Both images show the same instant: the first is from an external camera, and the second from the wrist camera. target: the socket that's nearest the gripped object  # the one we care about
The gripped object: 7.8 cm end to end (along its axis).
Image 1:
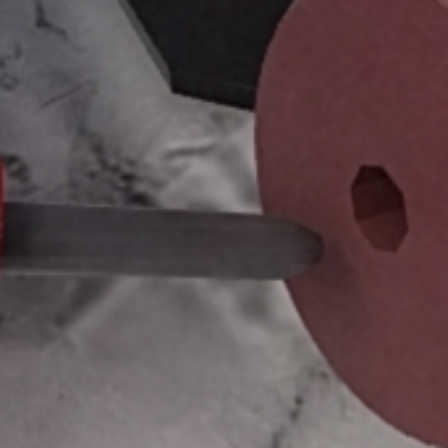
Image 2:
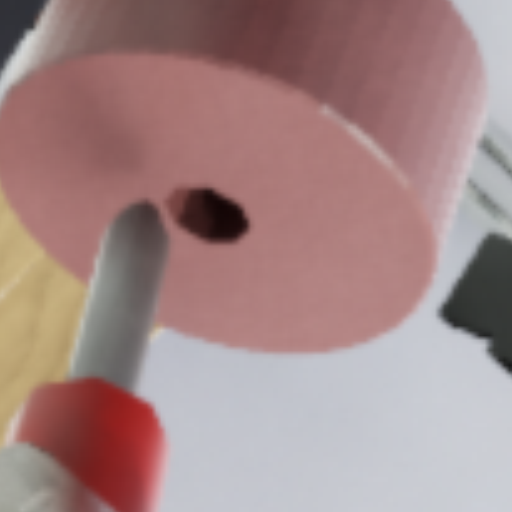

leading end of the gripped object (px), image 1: (320, 248)
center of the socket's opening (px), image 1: (378, 208)
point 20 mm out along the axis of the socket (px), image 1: (222, 254)
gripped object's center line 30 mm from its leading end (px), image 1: (55, 238)
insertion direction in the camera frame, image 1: [0.84, -0.15, 0.51]
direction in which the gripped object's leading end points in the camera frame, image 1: [0.93, 0.11, 0.35]
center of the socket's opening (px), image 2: (207, 214)
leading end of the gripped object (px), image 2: (144, 210)
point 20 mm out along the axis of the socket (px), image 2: (150, 353)
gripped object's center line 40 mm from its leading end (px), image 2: (84, 461)
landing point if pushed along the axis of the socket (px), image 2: (157, 179)
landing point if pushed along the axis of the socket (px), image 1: (352, 238)
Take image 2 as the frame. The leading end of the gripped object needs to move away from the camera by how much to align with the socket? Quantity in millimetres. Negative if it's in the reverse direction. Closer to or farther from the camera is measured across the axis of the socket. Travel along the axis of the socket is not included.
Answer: 2.6
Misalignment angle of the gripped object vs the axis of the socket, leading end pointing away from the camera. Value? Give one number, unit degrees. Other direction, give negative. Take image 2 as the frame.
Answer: 17
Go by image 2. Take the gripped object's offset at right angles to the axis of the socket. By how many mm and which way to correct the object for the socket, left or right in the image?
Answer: 6.8 mm right
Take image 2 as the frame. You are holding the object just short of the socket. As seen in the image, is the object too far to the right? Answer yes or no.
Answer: No
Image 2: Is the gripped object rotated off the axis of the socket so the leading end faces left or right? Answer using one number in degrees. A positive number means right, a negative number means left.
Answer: -6
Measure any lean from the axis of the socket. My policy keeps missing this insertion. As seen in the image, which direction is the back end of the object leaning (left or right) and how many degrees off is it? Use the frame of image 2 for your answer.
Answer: Right, 6 degrees
